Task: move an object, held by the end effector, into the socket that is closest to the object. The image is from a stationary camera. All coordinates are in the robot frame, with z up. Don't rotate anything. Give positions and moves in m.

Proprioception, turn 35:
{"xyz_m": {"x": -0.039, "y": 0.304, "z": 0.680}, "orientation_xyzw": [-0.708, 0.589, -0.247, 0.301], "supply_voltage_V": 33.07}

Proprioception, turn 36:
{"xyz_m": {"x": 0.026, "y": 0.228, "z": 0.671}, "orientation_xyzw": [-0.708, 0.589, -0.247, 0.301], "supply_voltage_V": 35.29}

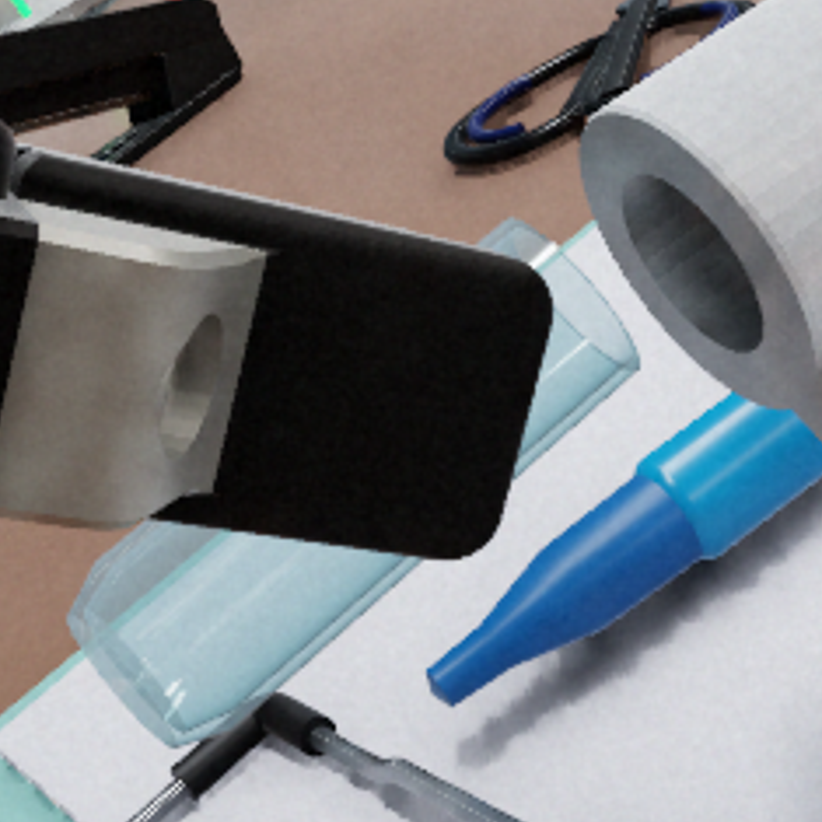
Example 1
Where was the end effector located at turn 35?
{"x": -0.039, "y": 0.304, "z": 0.680}
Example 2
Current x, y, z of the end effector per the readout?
{"x": 0.026, "y": 0.228, "z": 0.671}
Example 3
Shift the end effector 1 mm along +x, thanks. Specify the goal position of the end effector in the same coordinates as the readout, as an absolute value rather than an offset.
{"x": 0.027, "y": 0.228, "z": 0.671}
